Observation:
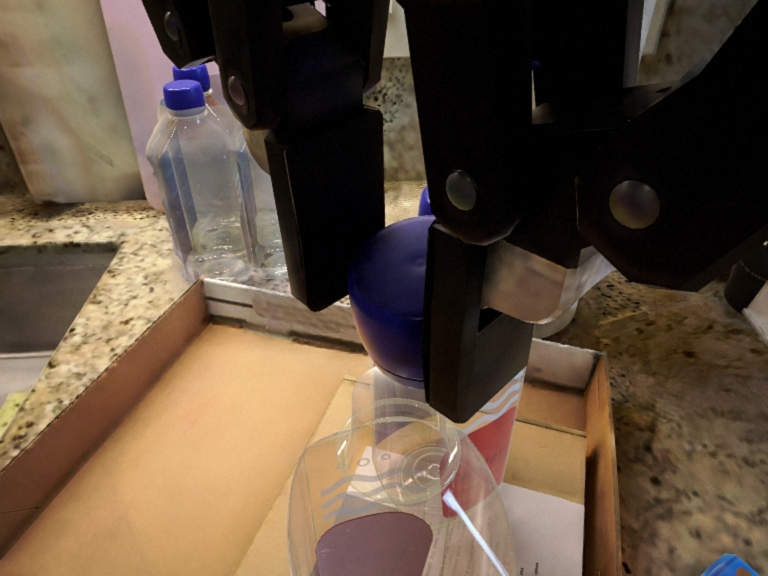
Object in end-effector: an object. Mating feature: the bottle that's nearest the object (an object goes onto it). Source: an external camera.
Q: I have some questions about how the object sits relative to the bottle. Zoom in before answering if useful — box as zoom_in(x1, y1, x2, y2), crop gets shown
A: zoom_in(260, 160, 580, 480)
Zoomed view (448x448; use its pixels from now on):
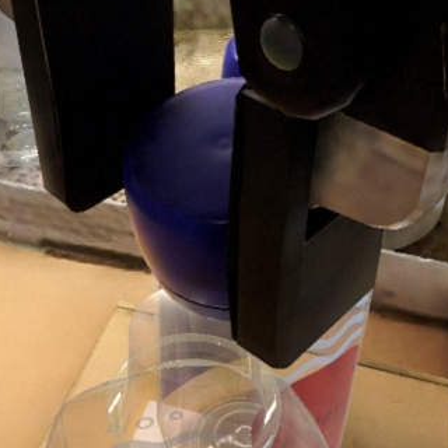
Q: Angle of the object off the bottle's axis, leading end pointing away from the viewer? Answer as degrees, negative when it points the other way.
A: 13
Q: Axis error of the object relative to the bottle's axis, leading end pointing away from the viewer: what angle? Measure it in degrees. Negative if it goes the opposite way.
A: 13
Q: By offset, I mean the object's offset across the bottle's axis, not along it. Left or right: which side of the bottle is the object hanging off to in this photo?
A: right
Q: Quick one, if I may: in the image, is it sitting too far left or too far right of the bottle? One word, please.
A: right
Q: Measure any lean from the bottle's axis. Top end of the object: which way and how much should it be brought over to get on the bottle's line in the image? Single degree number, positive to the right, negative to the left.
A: 10°
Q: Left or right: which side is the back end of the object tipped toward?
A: Left
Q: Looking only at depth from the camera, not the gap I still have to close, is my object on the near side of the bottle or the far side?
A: It's on the far side.
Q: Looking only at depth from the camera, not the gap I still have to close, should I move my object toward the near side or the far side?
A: Toward the near side.
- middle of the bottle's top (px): (195, 330)
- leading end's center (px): (244, 240)
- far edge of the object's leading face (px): (242, 168)
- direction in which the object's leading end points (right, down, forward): [0.19, 0.66, 0.73]
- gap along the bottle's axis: 19.5 mm
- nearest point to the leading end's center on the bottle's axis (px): (197, 241)
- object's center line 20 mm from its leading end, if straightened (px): (252, 130)
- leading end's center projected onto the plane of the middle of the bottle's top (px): (238, 328)
